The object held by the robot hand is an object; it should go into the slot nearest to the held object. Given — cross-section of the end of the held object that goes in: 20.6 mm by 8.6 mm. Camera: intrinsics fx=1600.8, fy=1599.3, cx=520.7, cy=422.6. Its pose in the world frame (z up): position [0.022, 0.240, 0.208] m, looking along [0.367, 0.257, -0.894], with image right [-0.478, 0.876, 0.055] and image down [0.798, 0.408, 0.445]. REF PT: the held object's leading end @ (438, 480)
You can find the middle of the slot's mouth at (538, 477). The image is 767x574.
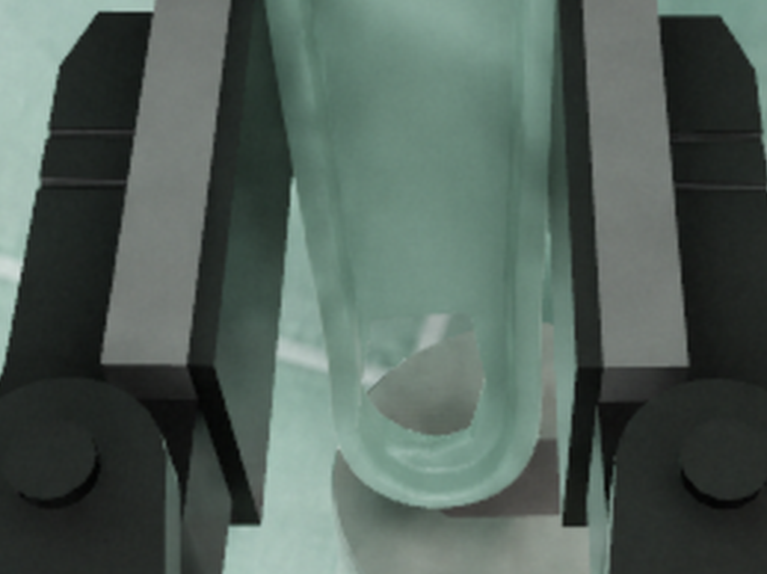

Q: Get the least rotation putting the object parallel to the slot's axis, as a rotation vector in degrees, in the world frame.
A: [0, -2, -1]

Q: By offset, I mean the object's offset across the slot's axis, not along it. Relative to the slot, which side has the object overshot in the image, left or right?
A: Left

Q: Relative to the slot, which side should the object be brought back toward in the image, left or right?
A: Right

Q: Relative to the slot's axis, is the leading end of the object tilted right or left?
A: right

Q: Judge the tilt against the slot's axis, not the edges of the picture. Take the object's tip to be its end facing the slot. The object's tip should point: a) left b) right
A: a

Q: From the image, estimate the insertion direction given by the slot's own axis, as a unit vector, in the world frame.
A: [0.79, 0.42, -0.45]

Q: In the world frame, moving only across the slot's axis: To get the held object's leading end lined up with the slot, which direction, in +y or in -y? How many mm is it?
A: 9 mm +y

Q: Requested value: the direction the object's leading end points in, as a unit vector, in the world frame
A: [0.77, 0.44, -0.47]

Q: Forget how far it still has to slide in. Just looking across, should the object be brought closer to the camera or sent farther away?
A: farther away

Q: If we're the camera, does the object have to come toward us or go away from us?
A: away from us

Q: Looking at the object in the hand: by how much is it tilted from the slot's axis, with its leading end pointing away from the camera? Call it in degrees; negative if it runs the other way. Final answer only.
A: +1.5
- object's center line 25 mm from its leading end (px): (430, 331)
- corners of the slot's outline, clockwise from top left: (435, 440), (636, 438), (644, 514), (435, 517)

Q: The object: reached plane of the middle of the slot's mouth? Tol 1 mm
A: yes
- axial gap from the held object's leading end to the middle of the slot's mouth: 1 mm
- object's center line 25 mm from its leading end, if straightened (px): (437, 326)
